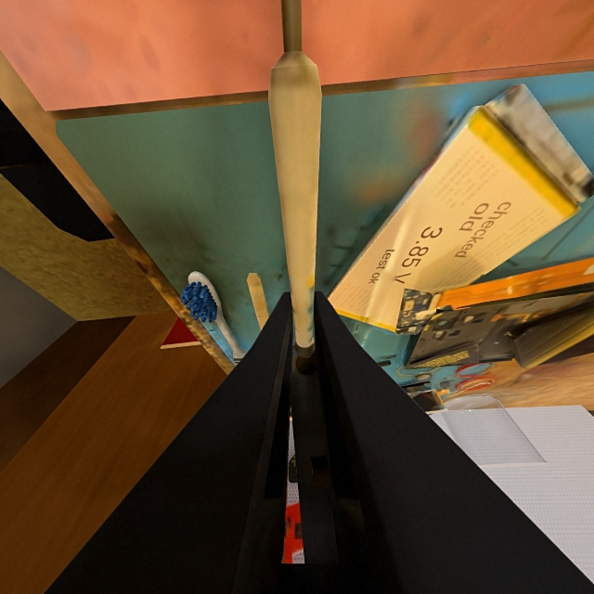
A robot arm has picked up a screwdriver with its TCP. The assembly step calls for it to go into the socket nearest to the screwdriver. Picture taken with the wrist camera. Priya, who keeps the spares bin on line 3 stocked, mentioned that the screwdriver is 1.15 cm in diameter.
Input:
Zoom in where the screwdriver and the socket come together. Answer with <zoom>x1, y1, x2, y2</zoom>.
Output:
<zoom>250, 280, 350, 380</zoom>
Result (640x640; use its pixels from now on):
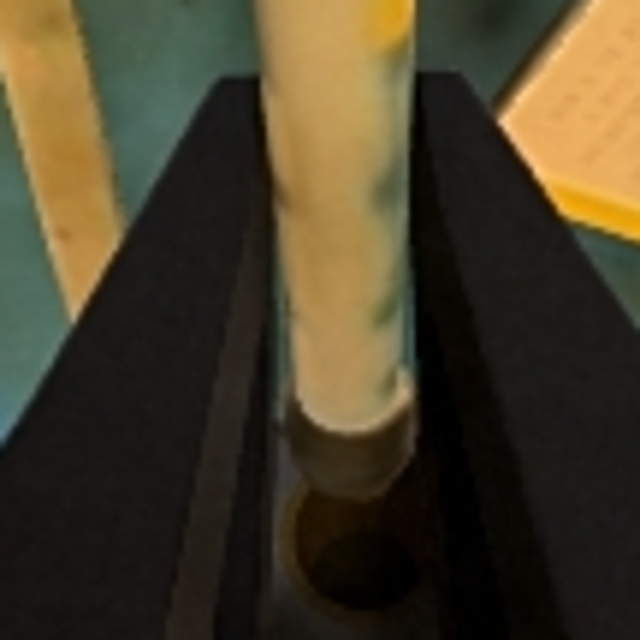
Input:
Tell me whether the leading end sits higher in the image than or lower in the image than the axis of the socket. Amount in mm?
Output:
6 mm higher
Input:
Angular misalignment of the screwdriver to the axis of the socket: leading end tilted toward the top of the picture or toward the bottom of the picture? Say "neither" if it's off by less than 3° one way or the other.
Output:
down
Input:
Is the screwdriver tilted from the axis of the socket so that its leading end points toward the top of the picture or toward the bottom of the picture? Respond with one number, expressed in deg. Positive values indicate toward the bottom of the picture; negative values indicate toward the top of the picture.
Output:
+6
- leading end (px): (349, 453)
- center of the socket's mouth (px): (362, 535)
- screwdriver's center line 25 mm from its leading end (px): (344, 310)
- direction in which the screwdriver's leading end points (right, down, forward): [0.05, 0.64, 0.76]
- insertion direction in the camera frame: [0.05, 0.56, 0.83]
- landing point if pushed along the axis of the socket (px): (350, 466)
